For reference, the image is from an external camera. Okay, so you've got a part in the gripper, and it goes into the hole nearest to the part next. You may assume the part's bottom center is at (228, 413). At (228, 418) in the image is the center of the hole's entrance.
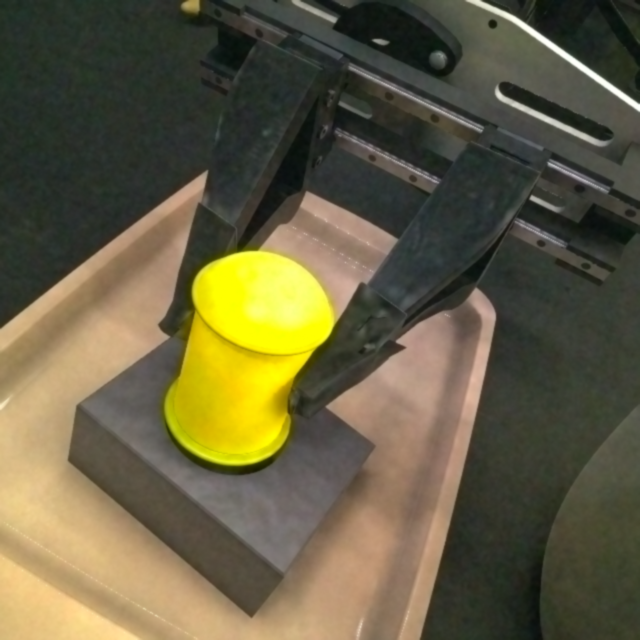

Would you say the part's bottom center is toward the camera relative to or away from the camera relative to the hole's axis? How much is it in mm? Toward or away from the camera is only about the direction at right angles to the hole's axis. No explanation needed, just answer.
toward, 2 mm
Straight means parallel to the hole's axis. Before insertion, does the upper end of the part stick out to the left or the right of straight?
left
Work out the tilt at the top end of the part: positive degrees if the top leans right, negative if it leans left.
-3.9°
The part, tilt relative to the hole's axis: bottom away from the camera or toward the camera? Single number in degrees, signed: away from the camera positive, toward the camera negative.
-2.6
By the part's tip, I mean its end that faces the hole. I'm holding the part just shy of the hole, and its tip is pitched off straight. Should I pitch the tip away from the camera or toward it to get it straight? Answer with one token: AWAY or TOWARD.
AWAY
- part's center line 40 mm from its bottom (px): (264, 304)
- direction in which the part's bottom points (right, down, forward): [-0.30, 0.72, 0.63]
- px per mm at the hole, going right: 3.6
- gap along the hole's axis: 4 mm
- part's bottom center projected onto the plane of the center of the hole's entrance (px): (224, 422)
